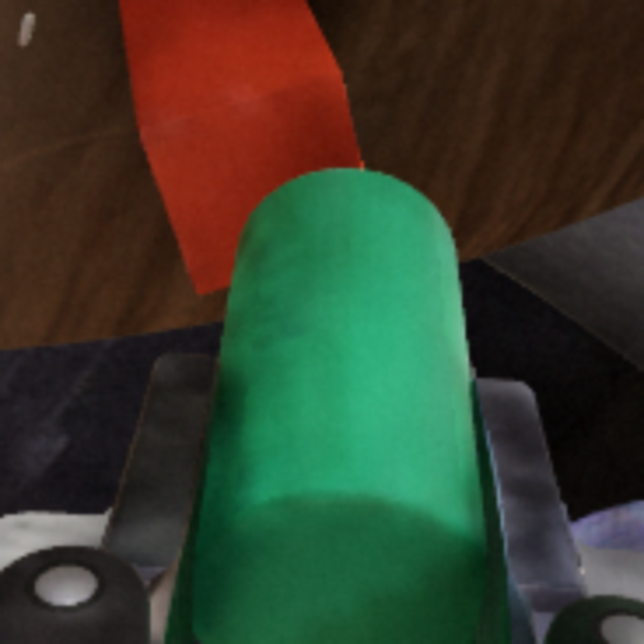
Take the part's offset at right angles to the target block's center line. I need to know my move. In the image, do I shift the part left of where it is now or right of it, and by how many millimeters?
Left of it, 7.2 mm
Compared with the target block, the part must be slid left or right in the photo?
Left
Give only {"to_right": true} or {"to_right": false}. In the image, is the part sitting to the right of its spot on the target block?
{"to_right": true}
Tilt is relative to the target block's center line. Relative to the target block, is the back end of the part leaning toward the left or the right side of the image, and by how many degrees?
Toward the left side, 11 degrees
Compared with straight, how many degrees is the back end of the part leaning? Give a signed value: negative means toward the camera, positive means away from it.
-4°
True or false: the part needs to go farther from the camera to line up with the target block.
False
